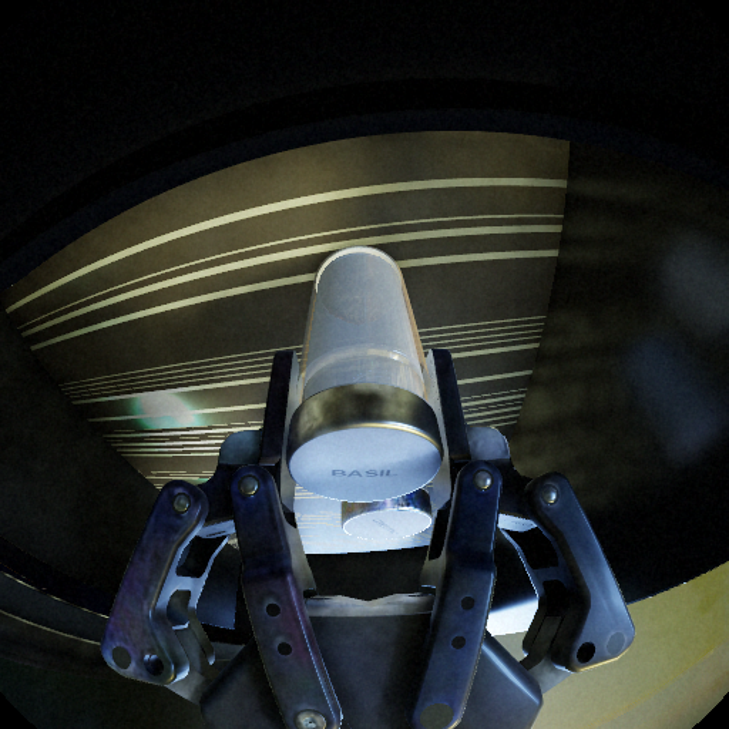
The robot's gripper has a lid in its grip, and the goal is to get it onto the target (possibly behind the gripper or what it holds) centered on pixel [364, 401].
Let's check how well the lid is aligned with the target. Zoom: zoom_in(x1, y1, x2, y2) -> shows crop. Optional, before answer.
zoom_in(180, 280, 430, 530)
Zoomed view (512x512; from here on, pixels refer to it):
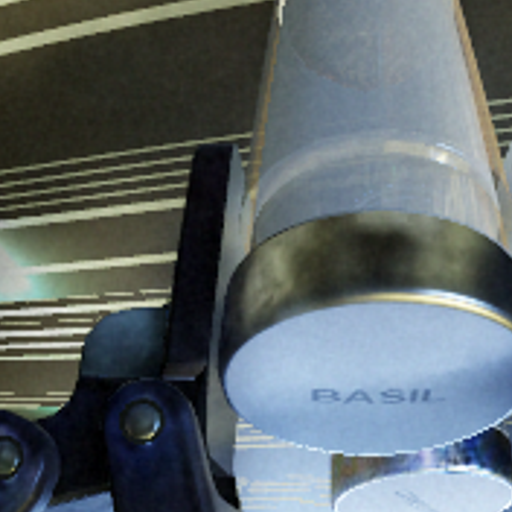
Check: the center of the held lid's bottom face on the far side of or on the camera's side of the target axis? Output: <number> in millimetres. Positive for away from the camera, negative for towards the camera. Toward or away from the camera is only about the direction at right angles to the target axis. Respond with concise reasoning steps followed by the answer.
Leading end at [376, 311], target at [378, 249]
Gap along the axis ≈ 10.2 mm
Pushed straight on, it lands at [374, 258]
Its miss has a component of 8.9 px away from the camera
Scale that way ≈ 4.19 px/mm
Offset = 8.9 / 4.19 = 2.1 mm
Final answer: 2.1
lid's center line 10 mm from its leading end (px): [379, 369]
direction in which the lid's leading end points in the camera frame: [-0.04, -0.68, 0.73]
